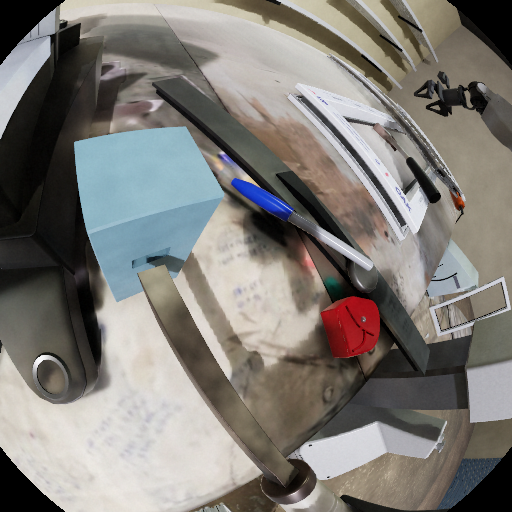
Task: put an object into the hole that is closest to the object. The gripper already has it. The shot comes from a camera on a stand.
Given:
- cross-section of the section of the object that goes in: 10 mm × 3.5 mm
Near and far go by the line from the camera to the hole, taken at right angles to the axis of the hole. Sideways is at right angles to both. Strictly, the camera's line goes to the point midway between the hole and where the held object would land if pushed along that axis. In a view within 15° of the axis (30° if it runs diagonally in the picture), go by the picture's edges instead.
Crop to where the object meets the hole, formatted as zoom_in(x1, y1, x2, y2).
zoom_in(80, 200, 230, 350)
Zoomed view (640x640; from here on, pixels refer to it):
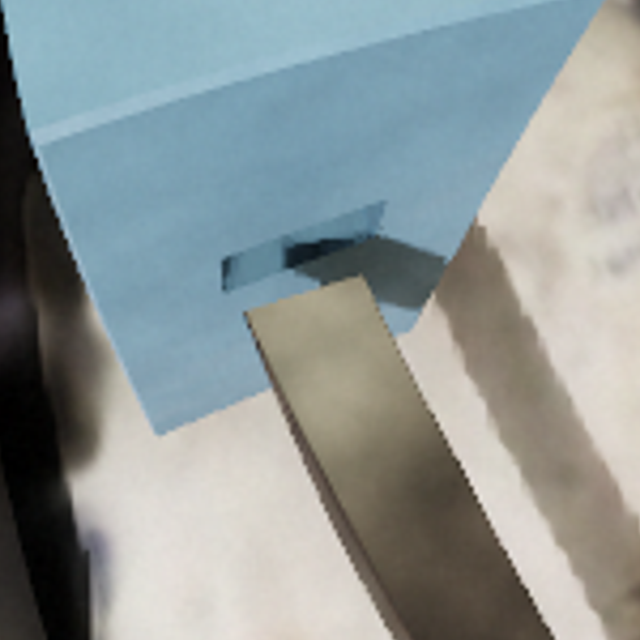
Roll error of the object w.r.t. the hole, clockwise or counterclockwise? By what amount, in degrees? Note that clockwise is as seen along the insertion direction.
12° clockwise
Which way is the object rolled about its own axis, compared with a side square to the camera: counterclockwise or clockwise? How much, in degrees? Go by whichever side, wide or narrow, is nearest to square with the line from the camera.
22° clockwise
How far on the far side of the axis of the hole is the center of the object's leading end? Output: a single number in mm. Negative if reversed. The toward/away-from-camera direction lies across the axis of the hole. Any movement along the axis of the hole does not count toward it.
-5.7
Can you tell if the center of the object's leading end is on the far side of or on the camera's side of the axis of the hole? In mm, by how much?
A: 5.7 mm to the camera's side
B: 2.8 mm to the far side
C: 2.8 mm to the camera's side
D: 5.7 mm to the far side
A
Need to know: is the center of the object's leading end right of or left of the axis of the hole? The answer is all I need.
left
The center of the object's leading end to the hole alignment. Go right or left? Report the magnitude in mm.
1.3 mm right
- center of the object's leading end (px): (304, 293)
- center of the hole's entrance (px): (302, 247)
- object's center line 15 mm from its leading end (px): (390, 481)
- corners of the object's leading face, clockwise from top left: (245, 310), (363, 274), (359, 278), (243, 314)
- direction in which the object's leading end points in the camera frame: [-0.48, -0.87, 0.13]
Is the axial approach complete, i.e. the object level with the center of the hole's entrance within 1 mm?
no
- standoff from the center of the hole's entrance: 5.3 mm
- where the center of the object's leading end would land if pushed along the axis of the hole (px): (277, 230)
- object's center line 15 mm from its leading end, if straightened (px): (392, 481)
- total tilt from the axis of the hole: 1°
